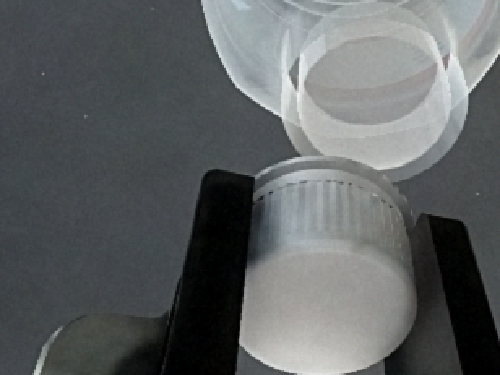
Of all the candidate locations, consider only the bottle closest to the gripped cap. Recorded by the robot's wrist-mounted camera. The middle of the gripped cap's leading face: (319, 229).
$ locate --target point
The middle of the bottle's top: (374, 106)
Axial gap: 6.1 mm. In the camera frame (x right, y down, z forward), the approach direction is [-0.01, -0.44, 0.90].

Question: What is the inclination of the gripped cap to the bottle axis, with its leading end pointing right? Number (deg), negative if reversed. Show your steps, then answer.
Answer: Leading end at (319, 229)
10 mm back along its center line: (320, 278)
If it were straight, that would be at (320, 273)
The difference has a component of 0.3 px left
At about 7.38 px/mm, that's 0.3 / 7.38 = 0.0 mm
Its back end leans asin(0.0 / 10) = 0° that way
So: 0
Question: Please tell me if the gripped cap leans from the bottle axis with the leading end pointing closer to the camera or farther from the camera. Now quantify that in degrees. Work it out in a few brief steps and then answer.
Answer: If it were straight, the gripped cap would be seen about 36° from end-on
It's seen about 41° from end-on
Its back end leans 41 - 36 = 5° farther from the camera, so its leading end points closer to the camera
So: Closer, 5°
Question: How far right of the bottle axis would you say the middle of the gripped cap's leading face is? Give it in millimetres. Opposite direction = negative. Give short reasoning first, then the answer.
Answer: Leading end at (319, 229), bottle at (374, 106)
Gap along the axis ≈ 6.1 mm
Pushed straight on, it lands at (319, 204)
Its miss has a component of 61.2 px left
Scale that way ≈ 6.76 px/mm
Offset = 61.2 / 6.76 = 9.1 mm
So: -9.1
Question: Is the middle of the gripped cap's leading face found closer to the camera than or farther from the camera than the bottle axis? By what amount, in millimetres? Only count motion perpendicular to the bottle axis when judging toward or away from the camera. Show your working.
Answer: Leading end at (319, 229), bottle at (374, 106)
Gap along the axis ≈ 6.1 mm
Pushed straight on, it lands at (319, 204)
Its miss has a component of 94.7 px farther from the camera
Scale that way ≈ 5.78 px/mm
Offset = 94.7 / 5.78 = 16.4 mm
So: Farther, 16.4 mm
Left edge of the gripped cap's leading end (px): (226, 234)
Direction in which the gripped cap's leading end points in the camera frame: [-0.01, -0.51, 0.86]
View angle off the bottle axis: 28°
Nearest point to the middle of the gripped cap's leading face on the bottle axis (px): (377, 127)
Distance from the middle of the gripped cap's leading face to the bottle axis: 18.7 mm
